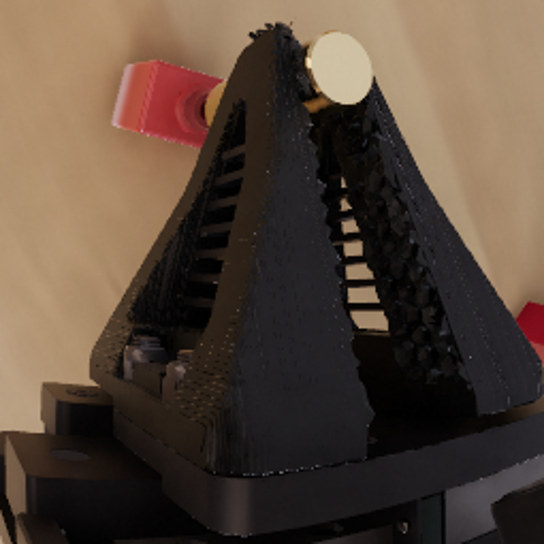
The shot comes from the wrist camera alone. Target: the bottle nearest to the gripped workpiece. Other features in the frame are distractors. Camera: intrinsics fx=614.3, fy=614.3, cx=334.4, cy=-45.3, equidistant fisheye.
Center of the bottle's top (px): (211, 110)
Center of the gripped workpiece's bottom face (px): (237, 114)
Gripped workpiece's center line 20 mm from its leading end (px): (278, 96)
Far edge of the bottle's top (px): (229, 112)
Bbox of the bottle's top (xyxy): [193, 92, 228, 129]
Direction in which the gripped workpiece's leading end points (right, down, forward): [-0.57, 0.40, 0.72]
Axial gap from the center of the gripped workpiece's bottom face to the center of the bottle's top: 18.7 mm
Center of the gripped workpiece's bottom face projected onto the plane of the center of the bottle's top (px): (210, 111)

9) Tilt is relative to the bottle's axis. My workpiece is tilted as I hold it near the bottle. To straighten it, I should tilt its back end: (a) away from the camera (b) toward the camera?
b

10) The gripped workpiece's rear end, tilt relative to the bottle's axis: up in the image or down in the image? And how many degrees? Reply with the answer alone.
13° up

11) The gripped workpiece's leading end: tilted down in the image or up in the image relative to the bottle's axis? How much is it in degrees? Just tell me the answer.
13° down
